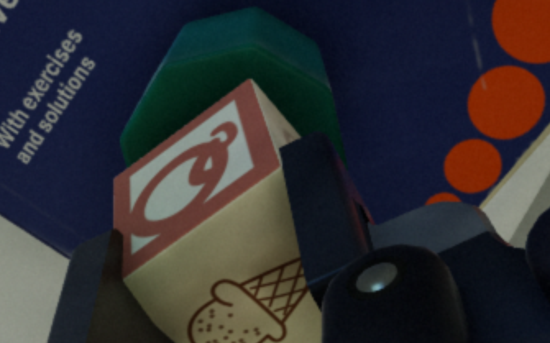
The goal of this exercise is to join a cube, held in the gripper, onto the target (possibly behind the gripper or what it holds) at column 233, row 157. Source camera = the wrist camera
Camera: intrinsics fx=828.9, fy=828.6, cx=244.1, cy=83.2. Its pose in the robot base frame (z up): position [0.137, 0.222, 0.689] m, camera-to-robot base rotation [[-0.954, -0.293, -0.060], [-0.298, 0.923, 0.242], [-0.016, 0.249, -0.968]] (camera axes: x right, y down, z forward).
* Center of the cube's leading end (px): [236, 188]
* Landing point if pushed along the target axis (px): [236, 179]
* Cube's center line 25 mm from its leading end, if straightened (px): [231, 253]
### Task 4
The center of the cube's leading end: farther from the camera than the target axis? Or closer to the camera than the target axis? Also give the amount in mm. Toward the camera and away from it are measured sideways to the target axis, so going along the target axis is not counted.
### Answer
Farther, 4 mm
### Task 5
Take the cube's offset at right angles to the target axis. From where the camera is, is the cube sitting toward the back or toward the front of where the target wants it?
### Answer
back
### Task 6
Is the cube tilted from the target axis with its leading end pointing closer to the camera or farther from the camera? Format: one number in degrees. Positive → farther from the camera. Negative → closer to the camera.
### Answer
-9.9
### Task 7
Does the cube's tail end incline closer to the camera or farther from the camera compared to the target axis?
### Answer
Farther
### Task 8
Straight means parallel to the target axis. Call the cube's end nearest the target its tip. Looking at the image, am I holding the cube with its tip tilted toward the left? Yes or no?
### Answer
Yes
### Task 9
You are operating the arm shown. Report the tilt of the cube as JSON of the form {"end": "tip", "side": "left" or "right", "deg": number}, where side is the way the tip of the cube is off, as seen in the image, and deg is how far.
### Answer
{"end": "tip", "side": "left", "deg": 9.5}
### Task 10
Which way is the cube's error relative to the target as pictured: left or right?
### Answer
Right
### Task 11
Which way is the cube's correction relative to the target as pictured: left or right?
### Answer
Left
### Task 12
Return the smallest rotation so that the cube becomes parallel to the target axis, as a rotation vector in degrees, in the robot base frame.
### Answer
[7, 12, 0]
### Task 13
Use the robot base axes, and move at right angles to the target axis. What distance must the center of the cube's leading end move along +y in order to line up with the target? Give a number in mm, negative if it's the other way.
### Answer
-4
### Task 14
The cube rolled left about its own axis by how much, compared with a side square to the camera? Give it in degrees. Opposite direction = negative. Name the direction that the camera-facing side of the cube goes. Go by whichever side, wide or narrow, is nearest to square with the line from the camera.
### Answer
+25.4
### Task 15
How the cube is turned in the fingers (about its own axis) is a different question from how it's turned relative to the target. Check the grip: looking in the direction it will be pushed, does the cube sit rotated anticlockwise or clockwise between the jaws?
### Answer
It sits rotated anticlockwise between the jaws.
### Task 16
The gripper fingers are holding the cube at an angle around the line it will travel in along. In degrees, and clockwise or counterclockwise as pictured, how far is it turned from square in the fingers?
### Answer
10.6 degrees, counterclockwise
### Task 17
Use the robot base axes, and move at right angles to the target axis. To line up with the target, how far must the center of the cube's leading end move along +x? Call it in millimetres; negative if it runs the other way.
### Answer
+2
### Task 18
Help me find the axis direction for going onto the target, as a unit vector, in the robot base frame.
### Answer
[0.00, 0.00, -1.00]
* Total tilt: 13.7°
